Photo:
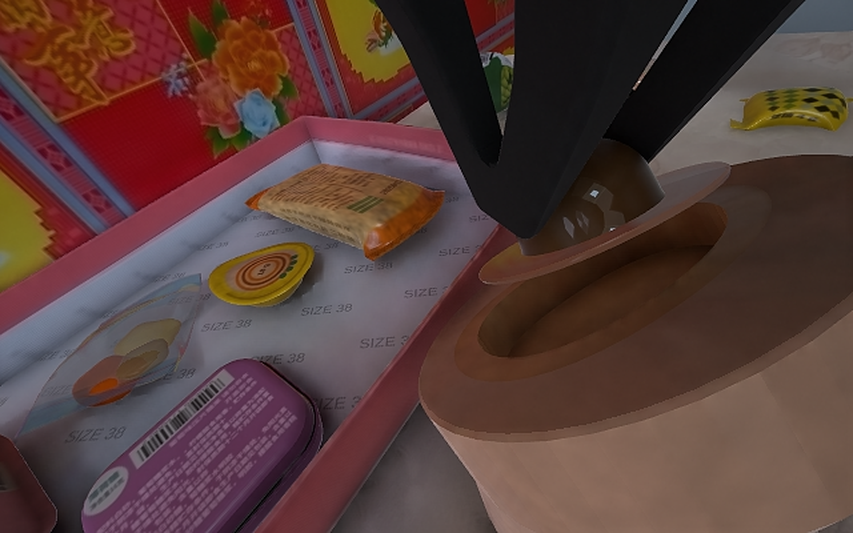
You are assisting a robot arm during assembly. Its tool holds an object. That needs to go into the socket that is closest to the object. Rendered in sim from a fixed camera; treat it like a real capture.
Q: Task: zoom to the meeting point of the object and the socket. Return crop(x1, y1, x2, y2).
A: crop(260, 20, 770, 530)
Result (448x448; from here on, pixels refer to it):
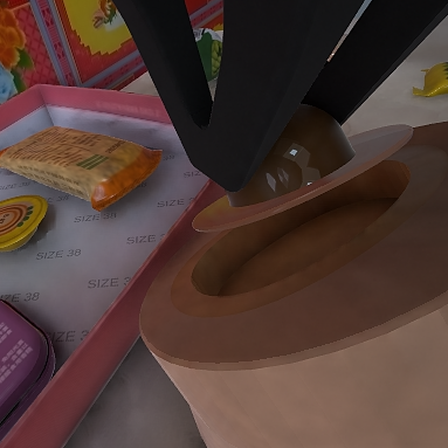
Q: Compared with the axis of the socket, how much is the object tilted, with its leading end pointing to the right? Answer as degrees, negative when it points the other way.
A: -6
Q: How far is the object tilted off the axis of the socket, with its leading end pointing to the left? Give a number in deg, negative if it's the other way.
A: 6
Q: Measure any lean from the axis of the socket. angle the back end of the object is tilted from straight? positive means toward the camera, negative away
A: -3°
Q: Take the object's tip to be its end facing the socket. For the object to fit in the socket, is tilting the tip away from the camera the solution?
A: Yes
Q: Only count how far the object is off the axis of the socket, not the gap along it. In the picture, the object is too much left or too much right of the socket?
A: Too much right
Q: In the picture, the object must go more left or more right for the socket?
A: More left
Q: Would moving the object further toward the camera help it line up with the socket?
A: Yes
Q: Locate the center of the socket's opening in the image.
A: [285, 223]
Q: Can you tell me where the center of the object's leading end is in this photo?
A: [290, 180]
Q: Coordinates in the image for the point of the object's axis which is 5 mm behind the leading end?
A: [281, 161]
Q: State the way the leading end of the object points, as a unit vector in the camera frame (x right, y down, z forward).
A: [0.46, 0.88, 0.11]
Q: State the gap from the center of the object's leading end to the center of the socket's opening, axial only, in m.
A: 0.008
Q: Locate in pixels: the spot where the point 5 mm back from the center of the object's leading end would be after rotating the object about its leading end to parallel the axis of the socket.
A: [279, 162]
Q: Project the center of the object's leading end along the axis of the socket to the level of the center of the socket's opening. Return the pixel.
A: [306, 207]
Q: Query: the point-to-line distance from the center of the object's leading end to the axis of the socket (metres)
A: 0.006
